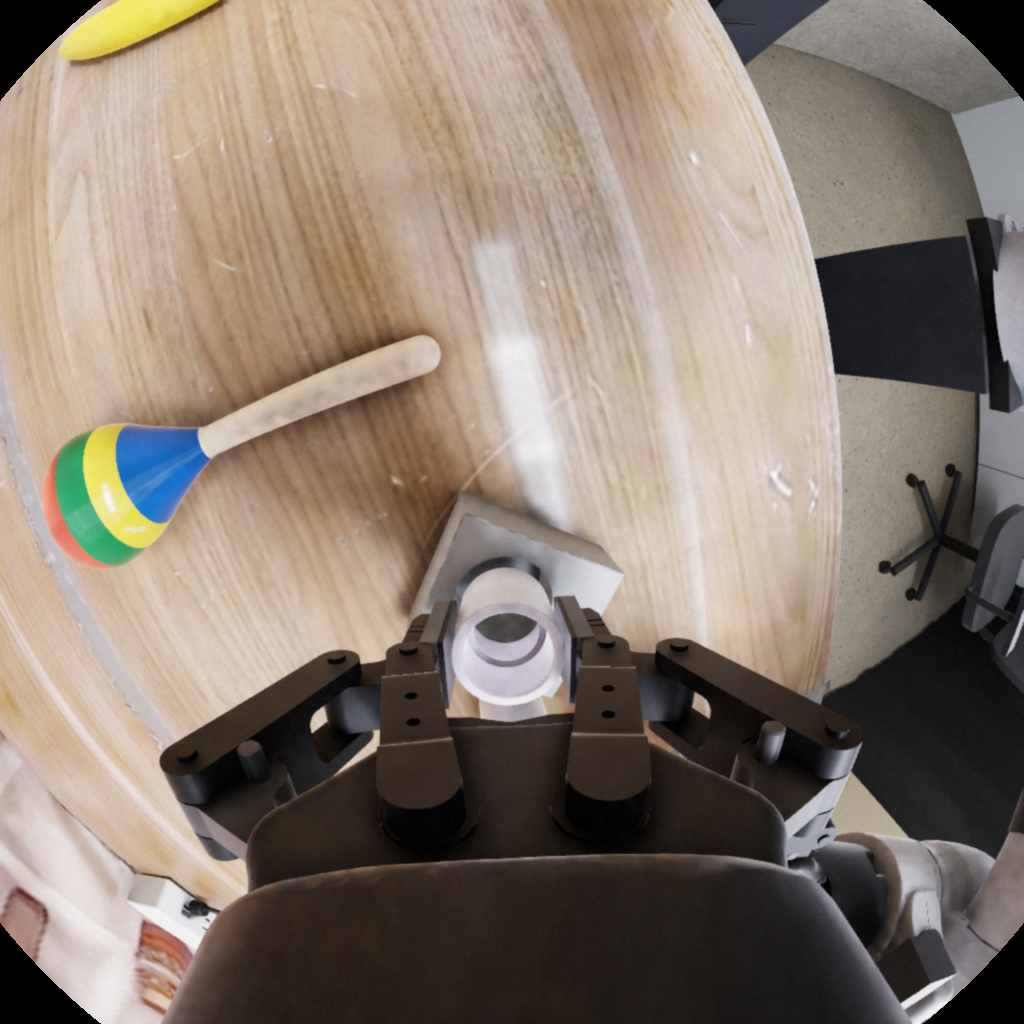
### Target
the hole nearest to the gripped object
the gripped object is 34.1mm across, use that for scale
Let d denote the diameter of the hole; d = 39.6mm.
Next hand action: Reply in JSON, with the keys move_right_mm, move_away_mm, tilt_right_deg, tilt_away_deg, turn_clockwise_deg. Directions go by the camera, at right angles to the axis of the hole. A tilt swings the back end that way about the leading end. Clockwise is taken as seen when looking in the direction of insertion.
{"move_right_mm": 0.2, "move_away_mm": 0.0, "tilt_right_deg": 3, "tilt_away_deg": 12, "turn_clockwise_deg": 0}
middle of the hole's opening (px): [503, 602]
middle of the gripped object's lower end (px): [505, 609]
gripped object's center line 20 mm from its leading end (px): [506, 628]
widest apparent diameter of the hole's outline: 100 px
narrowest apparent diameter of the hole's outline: 86 px
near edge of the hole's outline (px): [492, 558]
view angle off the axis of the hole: 29.5 deg
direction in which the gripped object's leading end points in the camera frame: [-0.04, -0.11, 0.99]
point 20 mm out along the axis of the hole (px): [510, 629]
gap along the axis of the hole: 6 mm
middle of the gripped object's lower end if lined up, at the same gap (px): [505, 609]
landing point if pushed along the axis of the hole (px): [503, 602]
